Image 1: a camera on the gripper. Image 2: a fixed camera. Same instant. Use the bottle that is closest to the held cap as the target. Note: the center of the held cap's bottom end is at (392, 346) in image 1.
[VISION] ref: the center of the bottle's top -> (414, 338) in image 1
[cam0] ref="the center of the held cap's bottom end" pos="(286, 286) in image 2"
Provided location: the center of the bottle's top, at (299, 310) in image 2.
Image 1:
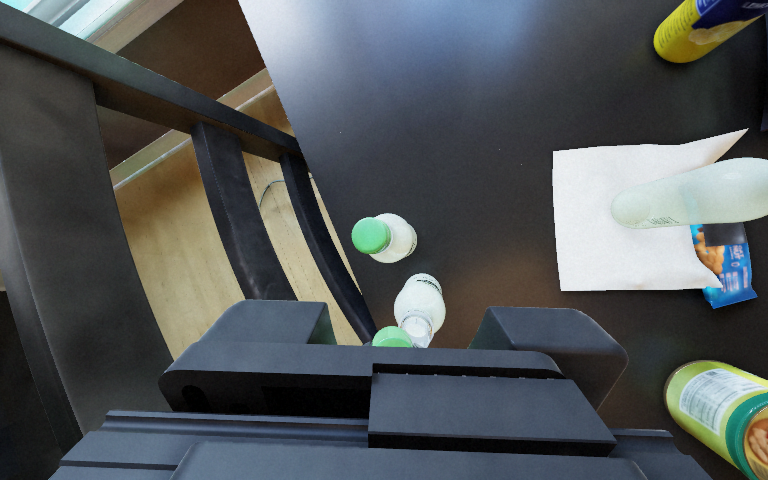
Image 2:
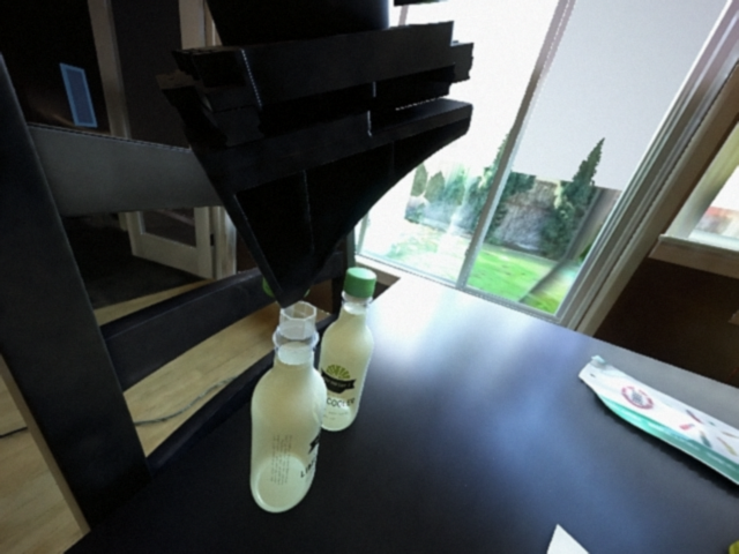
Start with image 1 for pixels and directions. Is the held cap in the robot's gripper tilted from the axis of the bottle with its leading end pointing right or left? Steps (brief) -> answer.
Leading end at (392, 346)
10 mm back along its center line: (392, 354)
If it were straight, that would be at (389, 353)
The difference has a component of 3.0 px right
At about 1.73 px/mm, that's 3.0 / 1.73 = 1.7 mm
Its back end leans asin(1.7 / 10) = 10° that way, so its leading end points left
=> Left

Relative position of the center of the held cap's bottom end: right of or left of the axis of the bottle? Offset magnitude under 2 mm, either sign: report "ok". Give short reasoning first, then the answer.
Leading end at (392, 346), bottle at (414, 338)
Gap along the axis ≈ 8.7 mm
Pushed straight on, it lands at (394, 341)
Its miss has a component of 18.7 px left
Scale that way ≈ 1.55 px/mm
Offset = 18.7 / 1.55 = 12.1 mm
=> Left

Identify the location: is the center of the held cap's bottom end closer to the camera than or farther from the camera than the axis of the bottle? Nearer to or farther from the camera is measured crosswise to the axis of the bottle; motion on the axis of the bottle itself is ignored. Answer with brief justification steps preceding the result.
Image 1: leading end at (392, 346), bottle at (414, 338)
Image 2: leading end at (286, 286), bottle at (299, 310)
Let g be the gap along the axis, d the offset away from image 1's camera, and s the offset to the right in image 1
s ≈ -12.1 mm
In image 1 it looks 7.5 mm out along the axis: 0.37 g + 0.92 d + 0.09 s = 7.5
In image 2 it looks 13.0 mm out along the axis: 0.85 g - 0.11 d - 0.52 s = 13.0
Solving: g = 8.6 mm, d = 5.9 mm
=> Farther

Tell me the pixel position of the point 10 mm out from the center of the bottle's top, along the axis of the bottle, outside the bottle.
(413, 345)

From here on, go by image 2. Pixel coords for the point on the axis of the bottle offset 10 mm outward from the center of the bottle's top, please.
(300, 294)

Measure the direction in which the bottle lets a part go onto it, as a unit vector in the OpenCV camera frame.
[-0.19, 0.90, 0.38]

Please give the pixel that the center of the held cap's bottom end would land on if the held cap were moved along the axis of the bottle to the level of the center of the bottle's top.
(285, 299)

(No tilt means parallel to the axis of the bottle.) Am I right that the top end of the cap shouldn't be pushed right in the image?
Yes

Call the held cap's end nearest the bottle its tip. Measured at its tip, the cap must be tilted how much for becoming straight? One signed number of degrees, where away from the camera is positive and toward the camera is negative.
-10°

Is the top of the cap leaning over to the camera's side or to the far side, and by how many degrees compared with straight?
To the camera's side, 10 degrees.
